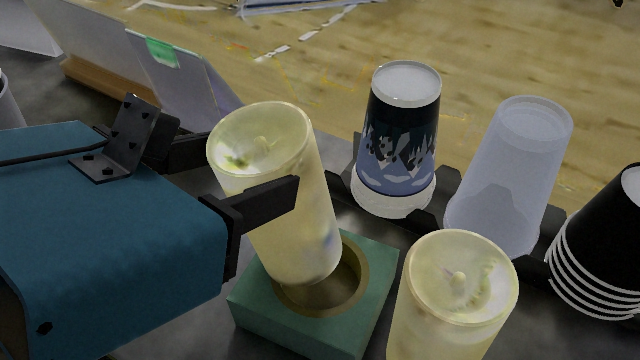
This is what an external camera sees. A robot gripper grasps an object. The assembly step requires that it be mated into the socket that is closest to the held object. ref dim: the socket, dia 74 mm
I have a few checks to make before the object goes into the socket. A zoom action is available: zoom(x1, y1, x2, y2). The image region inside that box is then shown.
zoom(160, 60, 430, 330)
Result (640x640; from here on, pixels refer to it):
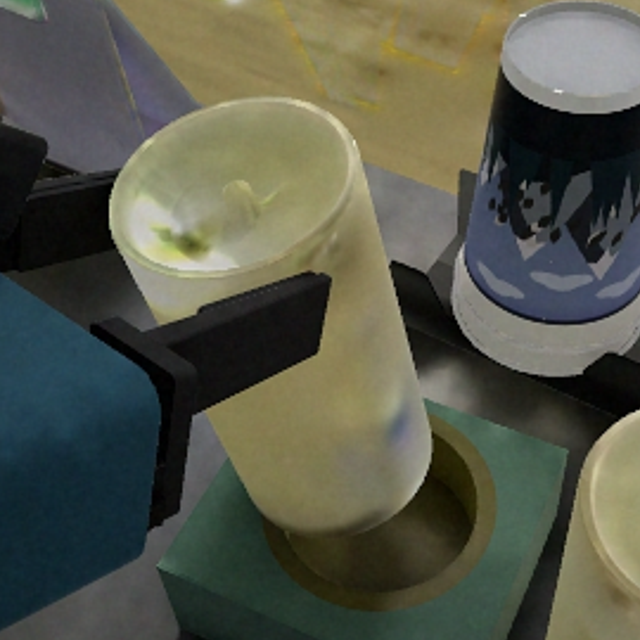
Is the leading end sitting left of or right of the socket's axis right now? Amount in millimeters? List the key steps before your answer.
Leading end at (337, 453), socket at (378, 500)
Gap along the axis ≈ 8.2 mm
Pushed straight in, it lands at (338, 465)
Its miss has a component of 37.2 px left
Scale that way ≈ 2.63 px/mm
Offset = 37.2 / 2.63 = 14.1 mm
Final answer: 14.1 mm left
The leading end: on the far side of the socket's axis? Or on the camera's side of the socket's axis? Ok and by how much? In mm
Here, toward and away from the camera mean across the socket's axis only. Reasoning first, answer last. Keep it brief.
Leading end at (337, 453), socket at (378, 500)
Gap along the axis ≈ 8.2 mm
Pushed straight in, it lands at (338, 465)
Its miss has a component of 38.3 px away from the camera
Scale that way ≈ 2.27 px/mm
Offset = 38.3 / 2.27 = 16.9 mm
Final answer: 16.9 mm to the far side
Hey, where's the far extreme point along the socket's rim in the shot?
(371, 419)
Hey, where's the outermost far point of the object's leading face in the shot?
(332, 377)
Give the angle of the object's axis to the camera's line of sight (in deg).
34
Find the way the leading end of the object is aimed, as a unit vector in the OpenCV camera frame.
[0.17, 0.64, 0.75]
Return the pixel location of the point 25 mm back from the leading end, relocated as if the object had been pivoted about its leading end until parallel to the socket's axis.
(334, 415)
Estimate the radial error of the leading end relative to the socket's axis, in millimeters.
22.0
